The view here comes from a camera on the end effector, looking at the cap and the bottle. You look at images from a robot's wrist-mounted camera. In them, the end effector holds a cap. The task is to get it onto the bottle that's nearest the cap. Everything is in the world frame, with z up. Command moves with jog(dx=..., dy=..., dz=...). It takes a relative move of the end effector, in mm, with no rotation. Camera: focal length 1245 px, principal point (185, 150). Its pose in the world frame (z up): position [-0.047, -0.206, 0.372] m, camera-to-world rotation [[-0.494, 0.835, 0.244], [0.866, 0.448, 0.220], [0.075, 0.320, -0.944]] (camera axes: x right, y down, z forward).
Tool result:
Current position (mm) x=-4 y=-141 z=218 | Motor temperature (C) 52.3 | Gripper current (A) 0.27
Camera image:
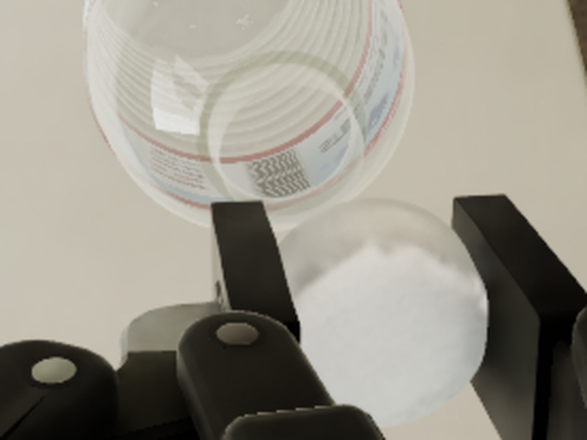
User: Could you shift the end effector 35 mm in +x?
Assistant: jog(dx=35, dy=0, dz=0)
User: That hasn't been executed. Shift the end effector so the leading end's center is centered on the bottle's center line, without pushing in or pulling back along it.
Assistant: jog(dx=-5, dy=-8, dz=0)
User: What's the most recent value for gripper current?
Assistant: 0.27 A
